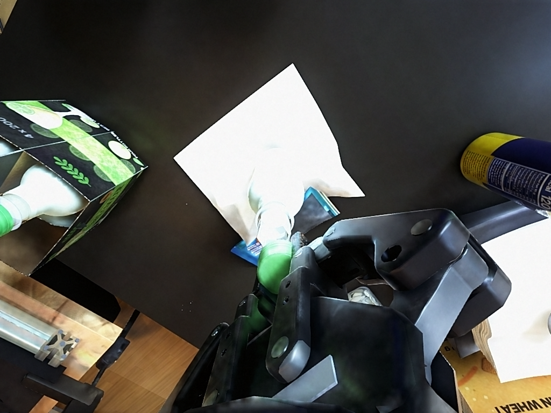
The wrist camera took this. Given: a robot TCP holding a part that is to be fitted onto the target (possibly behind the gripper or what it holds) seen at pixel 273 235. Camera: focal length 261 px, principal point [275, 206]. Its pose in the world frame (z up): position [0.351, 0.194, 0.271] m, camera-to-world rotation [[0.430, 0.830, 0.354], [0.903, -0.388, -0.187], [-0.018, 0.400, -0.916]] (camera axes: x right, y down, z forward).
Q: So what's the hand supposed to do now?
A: Tilt the part's rear end 8.8 degrees farther from the camera, pivoting on its leading end. Shift the part 4 mm left and 11 mm closer to the camera. Then slide it straight on.

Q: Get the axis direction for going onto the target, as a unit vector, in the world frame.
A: [0.00, 0.00, -1.00]

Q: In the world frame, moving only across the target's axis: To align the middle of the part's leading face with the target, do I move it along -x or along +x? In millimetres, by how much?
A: -x, 12 mm

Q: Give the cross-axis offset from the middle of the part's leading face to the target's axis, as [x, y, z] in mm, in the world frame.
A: [-11.7, 1.2, 0.0]

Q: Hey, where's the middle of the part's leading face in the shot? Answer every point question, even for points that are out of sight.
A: [280, 259]

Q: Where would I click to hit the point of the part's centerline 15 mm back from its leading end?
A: [280, 272]

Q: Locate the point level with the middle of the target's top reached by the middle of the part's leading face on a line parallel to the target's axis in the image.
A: [280, 251]

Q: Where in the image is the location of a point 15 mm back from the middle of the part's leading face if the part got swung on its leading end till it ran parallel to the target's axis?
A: [280, 276]
